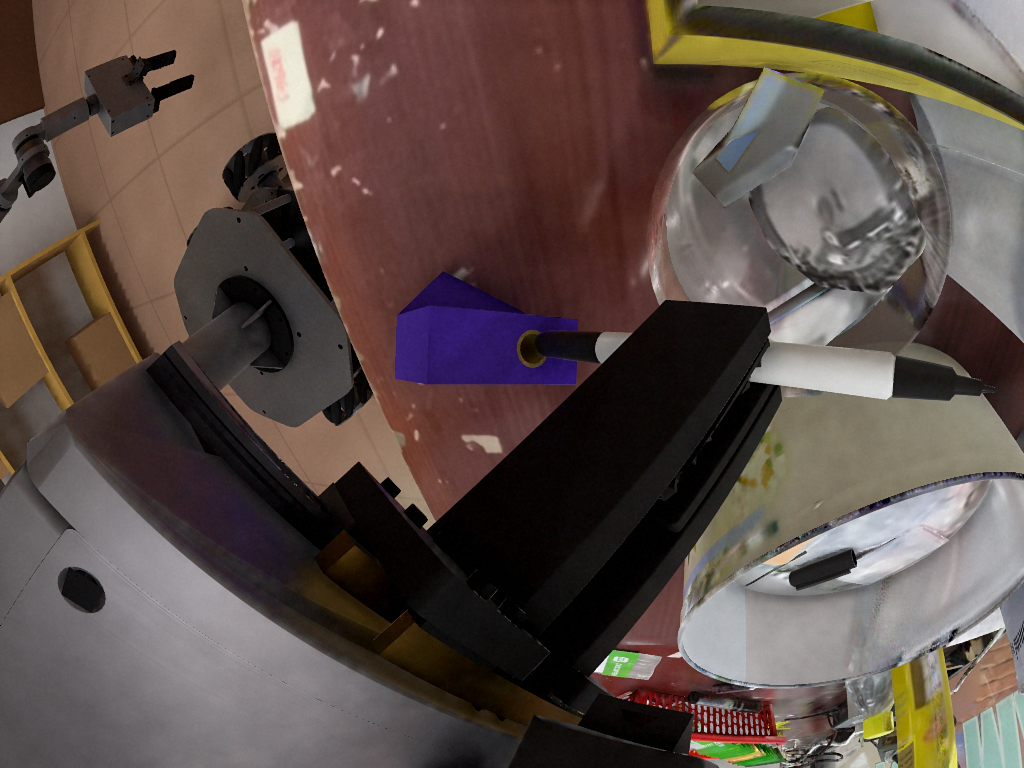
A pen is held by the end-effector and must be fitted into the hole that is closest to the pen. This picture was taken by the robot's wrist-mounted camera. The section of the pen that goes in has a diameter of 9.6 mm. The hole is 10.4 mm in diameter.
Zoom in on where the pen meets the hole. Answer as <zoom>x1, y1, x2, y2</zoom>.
<zoom>490, 290, 640, 440</zoom>
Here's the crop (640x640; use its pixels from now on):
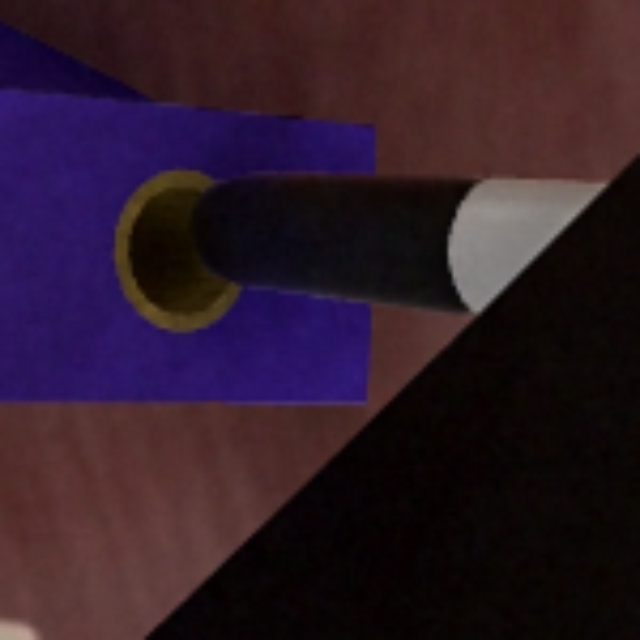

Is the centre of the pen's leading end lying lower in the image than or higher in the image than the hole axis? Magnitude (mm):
Higher, 1.7 mm

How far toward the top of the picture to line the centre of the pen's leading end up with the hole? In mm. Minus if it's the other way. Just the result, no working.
-1.7

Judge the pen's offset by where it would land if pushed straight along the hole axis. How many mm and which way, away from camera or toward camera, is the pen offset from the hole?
2.9 mm away from the camera.

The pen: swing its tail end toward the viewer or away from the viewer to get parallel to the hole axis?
Toward

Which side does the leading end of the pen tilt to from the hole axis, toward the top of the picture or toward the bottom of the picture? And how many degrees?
Up, 4°

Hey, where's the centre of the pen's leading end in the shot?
(217, 228)

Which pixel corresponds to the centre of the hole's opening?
(183, 250)

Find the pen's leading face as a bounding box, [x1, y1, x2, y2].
[179, 178, 253, 277]

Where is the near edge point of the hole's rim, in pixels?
(128, 252)

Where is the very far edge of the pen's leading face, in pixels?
(253, 226)

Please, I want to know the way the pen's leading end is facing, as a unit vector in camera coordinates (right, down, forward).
[-0.62, -0.11, 0.78]

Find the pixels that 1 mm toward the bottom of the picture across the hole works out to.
12.4

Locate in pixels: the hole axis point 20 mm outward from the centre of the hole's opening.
(337, 248)

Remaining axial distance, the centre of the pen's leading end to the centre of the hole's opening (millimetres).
0.7 mm

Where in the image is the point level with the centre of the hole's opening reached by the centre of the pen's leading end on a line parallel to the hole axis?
(212, 228)

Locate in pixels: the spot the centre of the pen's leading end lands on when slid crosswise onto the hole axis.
(188, 250)
